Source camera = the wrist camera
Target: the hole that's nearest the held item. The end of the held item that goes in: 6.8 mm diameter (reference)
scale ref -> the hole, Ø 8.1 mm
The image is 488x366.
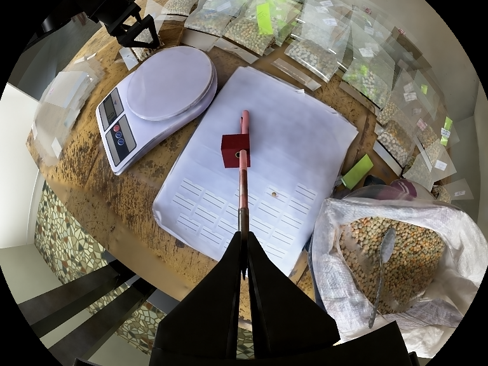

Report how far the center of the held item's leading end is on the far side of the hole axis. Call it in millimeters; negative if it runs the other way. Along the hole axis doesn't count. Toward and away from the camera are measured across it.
-6.4
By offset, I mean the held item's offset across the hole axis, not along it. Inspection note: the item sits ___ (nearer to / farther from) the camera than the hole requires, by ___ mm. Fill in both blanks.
Nearer to, 6.4 mm
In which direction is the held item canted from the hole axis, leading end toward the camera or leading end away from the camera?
Away
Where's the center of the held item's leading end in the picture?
[243, 151]
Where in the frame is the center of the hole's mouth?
[240, 154]
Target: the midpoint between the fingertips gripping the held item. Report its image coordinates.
[244, 238]
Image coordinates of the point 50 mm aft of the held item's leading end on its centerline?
[243, 187]
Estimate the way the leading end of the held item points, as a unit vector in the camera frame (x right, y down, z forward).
[-0.01, -0.71, 0.70]
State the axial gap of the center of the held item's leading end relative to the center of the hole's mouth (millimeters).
1.4 mm
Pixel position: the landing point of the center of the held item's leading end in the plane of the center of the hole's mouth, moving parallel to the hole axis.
[243, 150]
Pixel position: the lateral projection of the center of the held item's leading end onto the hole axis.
[240, 155]
